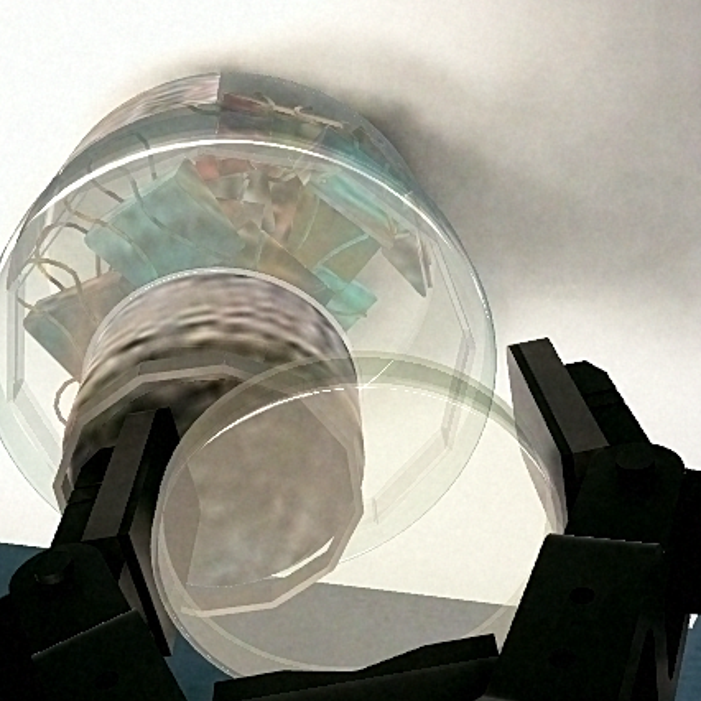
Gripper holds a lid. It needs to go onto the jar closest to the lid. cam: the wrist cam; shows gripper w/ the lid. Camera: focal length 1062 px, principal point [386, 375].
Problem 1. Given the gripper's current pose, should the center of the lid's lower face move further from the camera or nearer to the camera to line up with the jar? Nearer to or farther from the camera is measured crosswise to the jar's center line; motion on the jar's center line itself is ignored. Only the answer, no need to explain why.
Further
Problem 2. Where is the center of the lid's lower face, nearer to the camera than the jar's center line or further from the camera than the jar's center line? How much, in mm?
Nearer, 11.7 mm
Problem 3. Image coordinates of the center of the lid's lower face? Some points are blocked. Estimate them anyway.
[357, 525]
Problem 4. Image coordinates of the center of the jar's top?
[211, 499]
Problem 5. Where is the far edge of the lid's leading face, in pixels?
[347, 671]
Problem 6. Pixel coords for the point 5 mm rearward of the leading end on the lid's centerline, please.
[359, 546]
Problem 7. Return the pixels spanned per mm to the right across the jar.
6.0
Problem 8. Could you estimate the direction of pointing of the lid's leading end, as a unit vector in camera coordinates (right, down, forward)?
[-0.07, -0.49, 0.87]
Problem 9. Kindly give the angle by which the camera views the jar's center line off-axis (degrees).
36°
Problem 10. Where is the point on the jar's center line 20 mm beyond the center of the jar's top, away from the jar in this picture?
[202, 575]
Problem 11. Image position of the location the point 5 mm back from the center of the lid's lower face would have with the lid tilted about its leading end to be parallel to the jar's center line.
[359, 546]
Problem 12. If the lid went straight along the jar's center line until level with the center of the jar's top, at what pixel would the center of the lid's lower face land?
[350, 443]
